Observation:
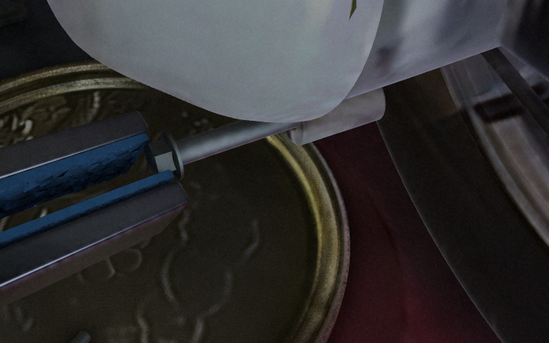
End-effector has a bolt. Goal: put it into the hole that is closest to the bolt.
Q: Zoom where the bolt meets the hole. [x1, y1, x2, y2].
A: [180, 30, 350, 200]
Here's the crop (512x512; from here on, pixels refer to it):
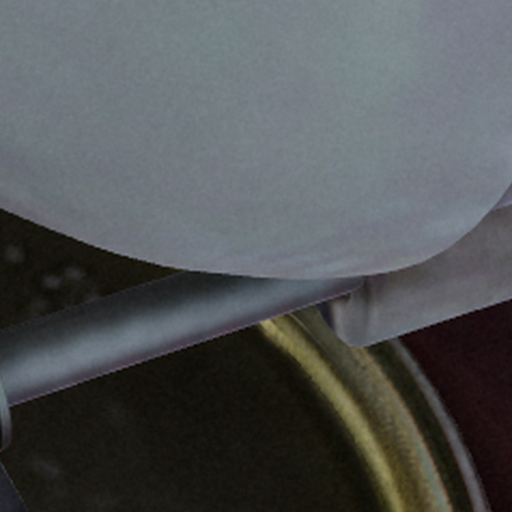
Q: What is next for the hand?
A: Shift the bolt 0.7 mm toward the bottom of the picture and 10.6 mm away from the viewer. Then slide it straight in.
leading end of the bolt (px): (352, 253)
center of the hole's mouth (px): (330, 269)
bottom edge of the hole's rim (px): (341, 304)
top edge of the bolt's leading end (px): (341, 220)
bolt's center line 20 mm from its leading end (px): (140, 323)
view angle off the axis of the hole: 68.2°
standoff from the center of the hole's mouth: 1.9 mm
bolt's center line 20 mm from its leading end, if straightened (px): (138, 324)
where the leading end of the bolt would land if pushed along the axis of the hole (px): (372, 247)
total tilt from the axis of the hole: 1.8°
